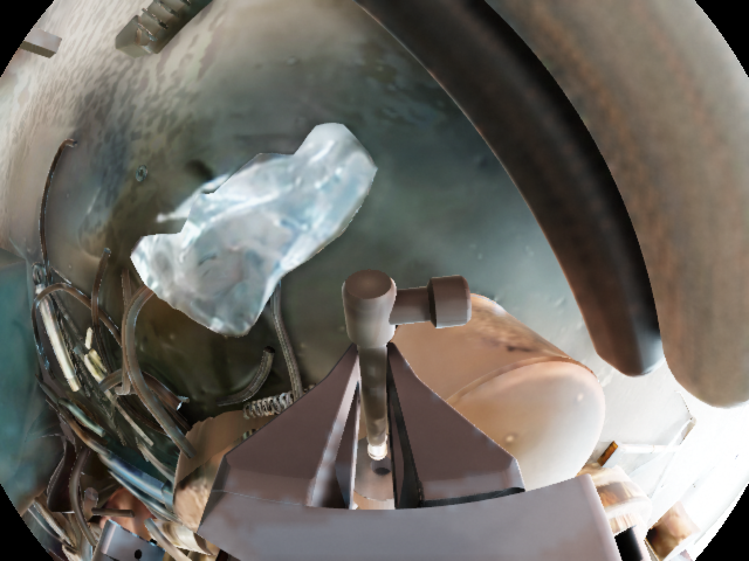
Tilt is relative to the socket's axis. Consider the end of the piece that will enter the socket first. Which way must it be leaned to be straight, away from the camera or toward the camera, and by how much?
Toward the camera, 9°
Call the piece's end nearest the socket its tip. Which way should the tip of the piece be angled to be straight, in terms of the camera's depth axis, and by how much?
Toward the camera, 9°
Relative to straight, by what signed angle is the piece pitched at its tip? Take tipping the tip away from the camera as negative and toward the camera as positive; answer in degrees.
-9°
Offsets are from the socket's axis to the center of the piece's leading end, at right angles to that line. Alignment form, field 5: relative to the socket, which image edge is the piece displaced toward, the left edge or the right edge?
Left edge
